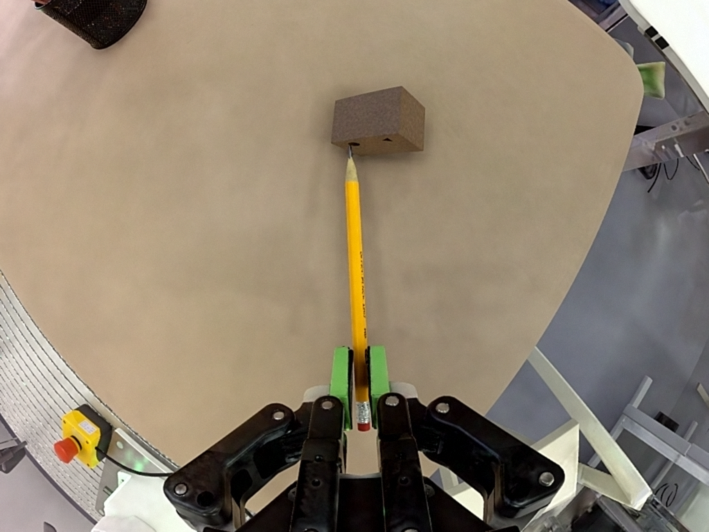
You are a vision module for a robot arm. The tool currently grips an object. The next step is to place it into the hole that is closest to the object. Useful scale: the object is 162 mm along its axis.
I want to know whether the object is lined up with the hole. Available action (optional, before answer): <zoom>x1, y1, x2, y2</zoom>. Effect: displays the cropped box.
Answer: <zoom>290, 120, 390, 220</zoom>
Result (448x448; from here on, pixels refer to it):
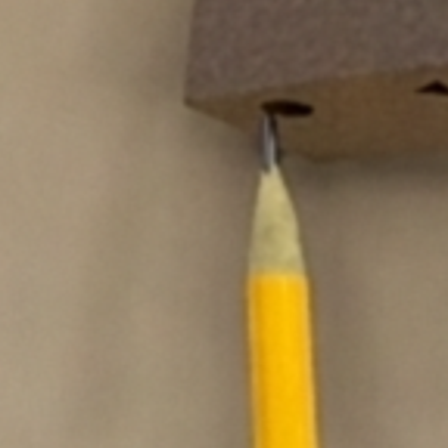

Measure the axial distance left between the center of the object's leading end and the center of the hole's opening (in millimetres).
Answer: 1

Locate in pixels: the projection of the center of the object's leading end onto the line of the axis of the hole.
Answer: (286, 114)

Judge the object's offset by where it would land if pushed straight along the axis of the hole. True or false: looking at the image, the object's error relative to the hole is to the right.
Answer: False

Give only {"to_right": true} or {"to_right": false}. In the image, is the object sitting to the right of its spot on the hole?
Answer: {"to_right": false}

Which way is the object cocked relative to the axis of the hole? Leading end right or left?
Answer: left

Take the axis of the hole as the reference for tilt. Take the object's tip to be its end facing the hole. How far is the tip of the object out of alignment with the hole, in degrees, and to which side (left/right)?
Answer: 7 degrees, left

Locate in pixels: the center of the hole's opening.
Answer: (287, 108)

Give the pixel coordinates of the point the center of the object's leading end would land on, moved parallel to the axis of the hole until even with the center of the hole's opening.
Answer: (269, 106)

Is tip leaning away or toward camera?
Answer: away

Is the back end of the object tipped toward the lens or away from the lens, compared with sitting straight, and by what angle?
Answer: Toward the lens, 14°

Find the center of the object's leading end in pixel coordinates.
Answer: (268, 113)

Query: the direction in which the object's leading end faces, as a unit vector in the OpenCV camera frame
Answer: [-0.05, -0.98, 0.18]
